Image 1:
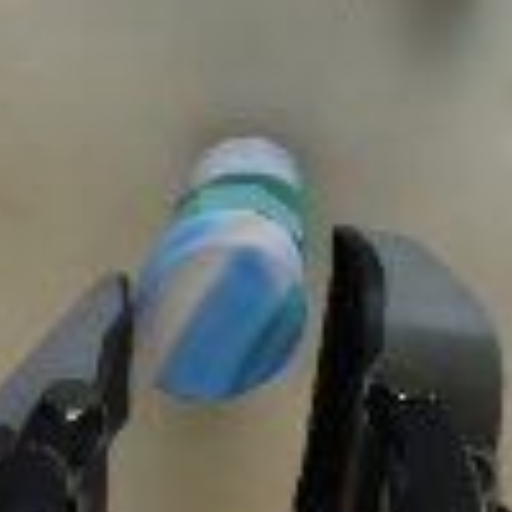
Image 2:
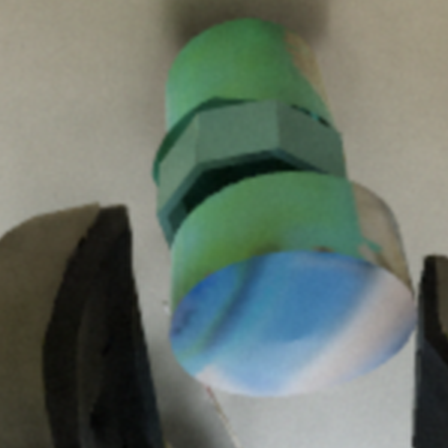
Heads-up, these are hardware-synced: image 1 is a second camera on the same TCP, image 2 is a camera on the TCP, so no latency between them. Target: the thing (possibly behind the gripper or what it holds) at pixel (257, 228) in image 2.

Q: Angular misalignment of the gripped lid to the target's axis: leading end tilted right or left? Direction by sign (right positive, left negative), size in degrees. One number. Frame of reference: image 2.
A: 1

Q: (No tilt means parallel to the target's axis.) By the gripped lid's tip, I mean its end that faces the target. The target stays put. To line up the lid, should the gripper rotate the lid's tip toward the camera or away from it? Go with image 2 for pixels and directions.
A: Rotate the tip 3° away from the camera.
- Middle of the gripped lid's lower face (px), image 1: (218, 285)
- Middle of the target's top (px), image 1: (236, 272)
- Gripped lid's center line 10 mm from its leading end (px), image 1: (220, 312)
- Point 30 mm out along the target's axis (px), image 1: (239, 366)
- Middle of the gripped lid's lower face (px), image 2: (283, 255)
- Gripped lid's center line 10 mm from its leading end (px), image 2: (285, 314)
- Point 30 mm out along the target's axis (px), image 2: (264, 406)
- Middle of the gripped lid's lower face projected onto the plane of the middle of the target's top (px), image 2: (281, 228)
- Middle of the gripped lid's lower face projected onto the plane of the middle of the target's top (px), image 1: (218, 271)
